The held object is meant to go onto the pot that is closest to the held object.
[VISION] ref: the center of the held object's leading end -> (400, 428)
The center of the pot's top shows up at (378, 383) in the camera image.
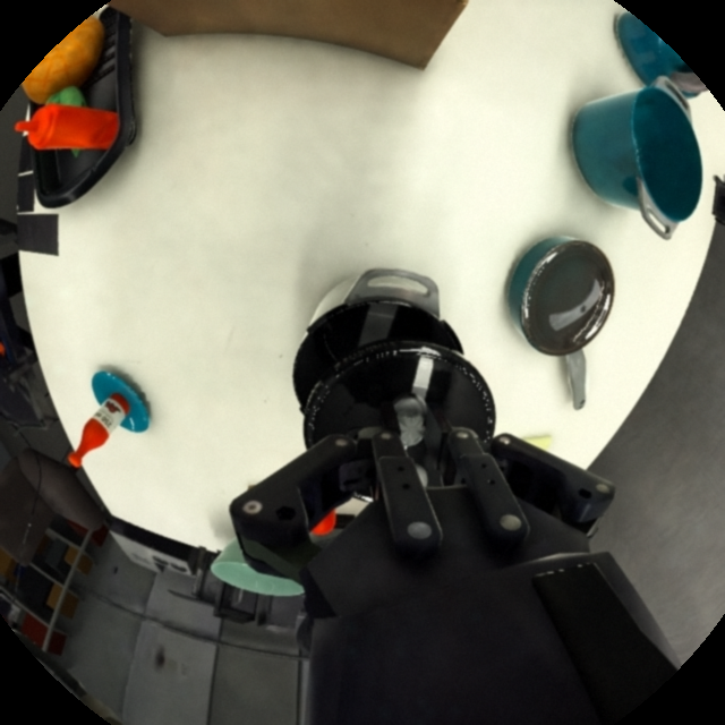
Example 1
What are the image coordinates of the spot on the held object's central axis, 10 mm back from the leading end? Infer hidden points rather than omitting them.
(402, 437)

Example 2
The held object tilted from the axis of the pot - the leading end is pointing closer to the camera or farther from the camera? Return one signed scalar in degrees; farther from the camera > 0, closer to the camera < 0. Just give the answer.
10

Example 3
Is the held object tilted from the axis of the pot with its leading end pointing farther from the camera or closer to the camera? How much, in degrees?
10° farther

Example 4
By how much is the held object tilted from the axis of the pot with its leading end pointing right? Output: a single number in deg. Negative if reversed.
0

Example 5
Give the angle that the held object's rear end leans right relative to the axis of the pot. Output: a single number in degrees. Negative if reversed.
0

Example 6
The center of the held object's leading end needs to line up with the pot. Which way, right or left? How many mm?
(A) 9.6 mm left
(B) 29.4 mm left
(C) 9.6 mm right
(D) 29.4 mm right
A

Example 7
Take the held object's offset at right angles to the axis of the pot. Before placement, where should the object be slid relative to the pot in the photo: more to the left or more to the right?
It should be slid more to the left.

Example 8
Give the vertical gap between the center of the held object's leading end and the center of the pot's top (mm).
20.4

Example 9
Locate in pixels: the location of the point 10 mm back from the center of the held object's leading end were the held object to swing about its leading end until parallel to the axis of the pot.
(402, 439)

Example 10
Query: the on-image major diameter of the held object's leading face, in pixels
186

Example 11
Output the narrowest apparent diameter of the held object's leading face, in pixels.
157

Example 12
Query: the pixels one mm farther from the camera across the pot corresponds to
1.3

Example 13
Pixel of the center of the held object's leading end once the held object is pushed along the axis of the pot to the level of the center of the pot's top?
(396, 408)

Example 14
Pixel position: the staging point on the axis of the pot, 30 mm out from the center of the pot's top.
(382, 413)

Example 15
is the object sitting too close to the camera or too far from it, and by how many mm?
too far from the camera, 23.8 mm

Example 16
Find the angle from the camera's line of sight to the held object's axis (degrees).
34
